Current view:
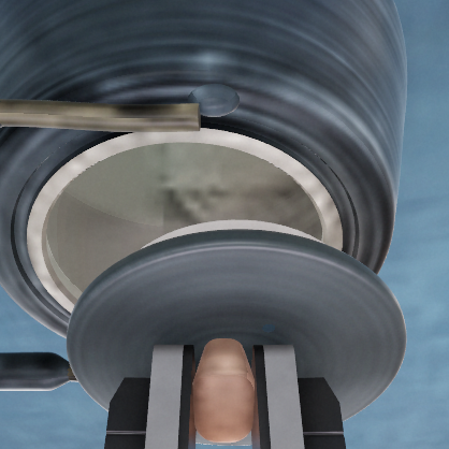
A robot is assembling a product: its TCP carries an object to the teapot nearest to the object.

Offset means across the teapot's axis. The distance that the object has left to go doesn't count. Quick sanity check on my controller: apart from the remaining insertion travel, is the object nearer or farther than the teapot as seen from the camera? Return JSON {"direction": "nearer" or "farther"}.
{"direction": "farther"}

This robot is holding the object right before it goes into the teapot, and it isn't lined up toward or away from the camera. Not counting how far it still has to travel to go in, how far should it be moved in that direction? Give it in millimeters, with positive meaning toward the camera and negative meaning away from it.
+8.0 mm

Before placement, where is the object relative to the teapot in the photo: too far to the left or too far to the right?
It's too far to the right.

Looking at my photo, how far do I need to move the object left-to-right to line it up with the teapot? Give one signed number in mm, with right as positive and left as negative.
-9.2 mm

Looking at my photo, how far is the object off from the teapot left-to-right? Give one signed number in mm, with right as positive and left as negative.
+9.2 mm
